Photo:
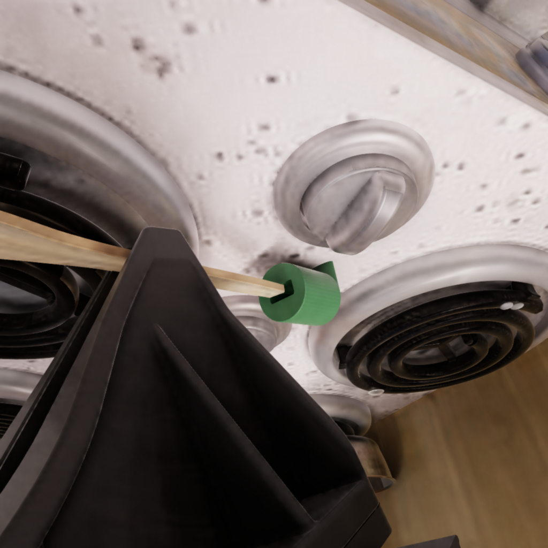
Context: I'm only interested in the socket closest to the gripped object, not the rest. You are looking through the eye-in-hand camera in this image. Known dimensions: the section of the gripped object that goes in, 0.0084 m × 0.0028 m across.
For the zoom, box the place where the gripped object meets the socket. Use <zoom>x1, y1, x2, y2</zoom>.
<zoom>200, 260, 310, 370</zoom>
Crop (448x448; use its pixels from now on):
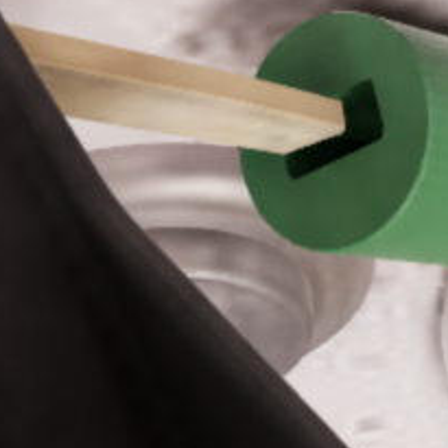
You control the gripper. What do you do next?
Turn the gripped object 5° anticlockwise, as seen from its back end. Then slide it straight in.
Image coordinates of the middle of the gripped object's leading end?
(310, 128)
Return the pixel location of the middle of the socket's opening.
(329, 130)
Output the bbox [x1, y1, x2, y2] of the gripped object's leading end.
[275, 100, 347, 155]
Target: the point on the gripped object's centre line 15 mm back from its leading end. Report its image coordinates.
(196, 105)
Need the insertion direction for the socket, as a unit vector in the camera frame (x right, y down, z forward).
[0.63, 0.15, 0.76]
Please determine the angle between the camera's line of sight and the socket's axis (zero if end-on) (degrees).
39°
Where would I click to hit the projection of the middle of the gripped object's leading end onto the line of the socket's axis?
(309, 126)
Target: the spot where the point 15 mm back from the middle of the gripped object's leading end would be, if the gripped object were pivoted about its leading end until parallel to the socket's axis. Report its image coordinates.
(195, 106)
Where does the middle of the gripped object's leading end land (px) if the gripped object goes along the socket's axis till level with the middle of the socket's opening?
(331, 132)
